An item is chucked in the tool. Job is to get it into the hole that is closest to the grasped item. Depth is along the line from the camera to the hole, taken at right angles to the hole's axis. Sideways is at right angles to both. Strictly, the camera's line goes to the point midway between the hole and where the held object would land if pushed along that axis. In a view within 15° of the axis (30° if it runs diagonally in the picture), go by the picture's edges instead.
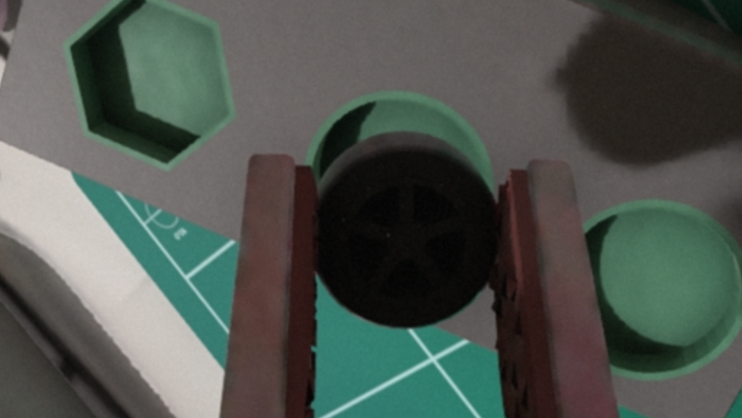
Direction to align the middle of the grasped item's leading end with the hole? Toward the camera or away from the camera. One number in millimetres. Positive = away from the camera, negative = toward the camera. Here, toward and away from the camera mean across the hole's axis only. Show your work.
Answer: Leading end at (401, 218), hole at (397, 185)
Gap along the axis ≈ 30.8 mm
Pushed straight in, it lands at (426, 159)
Its miss has a component of 36.0 px toward the camera
Scale that way ≈ 5.88 px/mm
Offset = 36.0 / 5.88 = 6.1 mm
So: +6.1
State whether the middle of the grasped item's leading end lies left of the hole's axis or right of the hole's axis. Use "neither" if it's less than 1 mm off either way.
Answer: right
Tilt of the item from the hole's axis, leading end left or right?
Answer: left
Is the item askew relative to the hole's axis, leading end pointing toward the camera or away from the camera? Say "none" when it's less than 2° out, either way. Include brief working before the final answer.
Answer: Leading end at (401, 218)
10 mm back along its center line: (406, 238)
If it were straight, that would be at (390, 242)
The difference has a component of 9.3 px toward the camera
At about 7.42 px/mm, that's 9.3 / 7.42 = 1.3 mm
Its rear end leans asin(1.3 / 10) = 7° that way, so its leading end points away from the camera
So: away
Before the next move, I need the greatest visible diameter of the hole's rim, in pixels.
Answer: 176 px
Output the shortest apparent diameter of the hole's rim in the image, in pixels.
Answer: 166 px
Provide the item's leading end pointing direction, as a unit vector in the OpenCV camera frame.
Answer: [-0.03, -0.25, 0.97]
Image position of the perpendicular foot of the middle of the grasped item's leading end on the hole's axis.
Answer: (366, 248)
